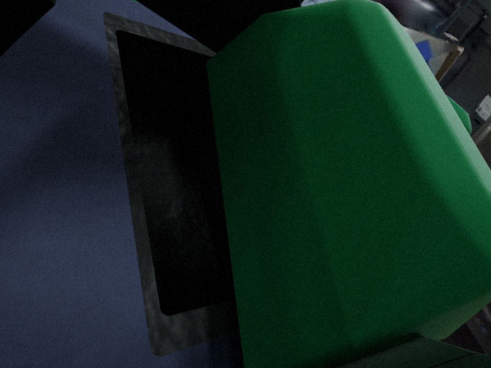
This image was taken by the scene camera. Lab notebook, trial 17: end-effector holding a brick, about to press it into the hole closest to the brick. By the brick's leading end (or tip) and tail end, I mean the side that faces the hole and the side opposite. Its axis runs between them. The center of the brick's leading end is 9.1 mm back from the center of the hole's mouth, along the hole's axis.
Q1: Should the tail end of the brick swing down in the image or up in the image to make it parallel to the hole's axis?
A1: Up
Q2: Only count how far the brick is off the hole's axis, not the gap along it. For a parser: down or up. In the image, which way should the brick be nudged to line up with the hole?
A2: up
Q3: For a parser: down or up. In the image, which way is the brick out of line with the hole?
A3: down
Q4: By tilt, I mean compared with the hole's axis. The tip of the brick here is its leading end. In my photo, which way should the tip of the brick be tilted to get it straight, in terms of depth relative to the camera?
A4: Away from the camera
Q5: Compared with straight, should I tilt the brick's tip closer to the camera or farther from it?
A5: Farther from the camera.
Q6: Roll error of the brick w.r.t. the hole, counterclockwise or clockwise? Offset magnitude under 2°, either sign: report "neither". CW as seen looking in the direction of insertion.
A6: Clockwise
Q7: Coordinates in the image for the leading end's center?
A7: [276, 197]
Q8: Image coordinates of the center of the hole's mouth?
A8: [201, 148]
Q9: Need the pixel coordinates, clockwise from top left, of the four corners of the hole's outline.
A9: [115, 28], [222, 59], [297, 282], [161, 317]
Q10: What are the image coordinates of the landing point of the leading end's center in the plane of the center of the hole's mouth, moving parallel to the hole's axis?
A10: [250, 217]
